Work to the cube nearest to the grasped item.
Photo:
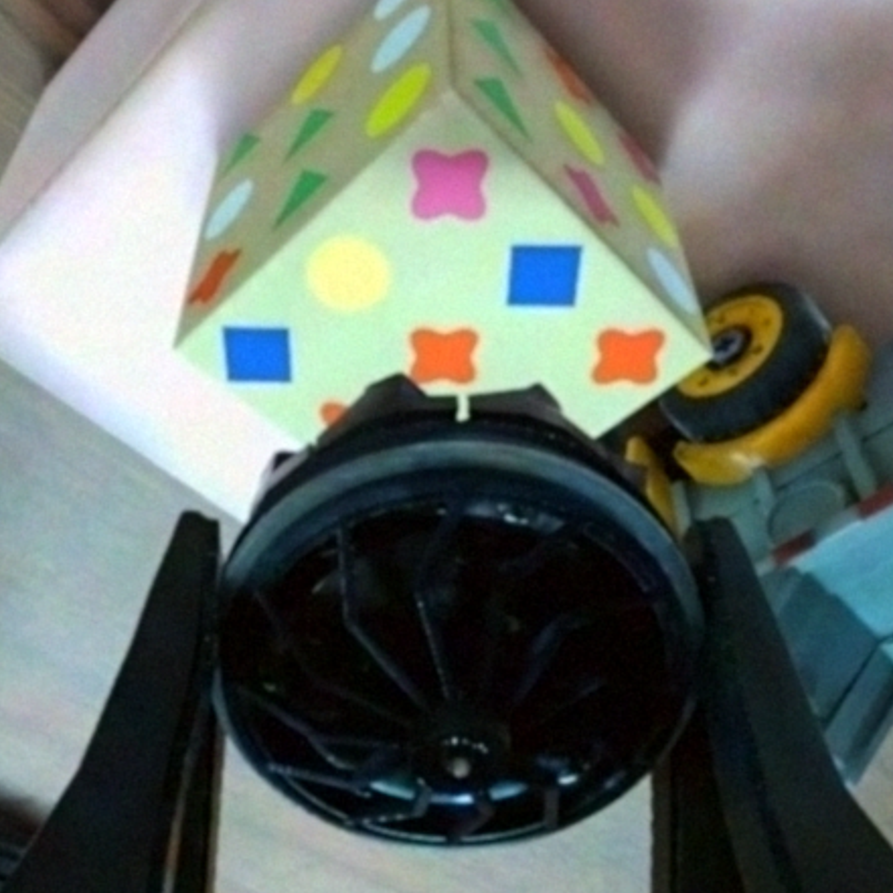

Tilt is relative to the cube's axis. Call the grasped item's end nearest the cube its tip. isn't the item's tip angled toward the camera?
no
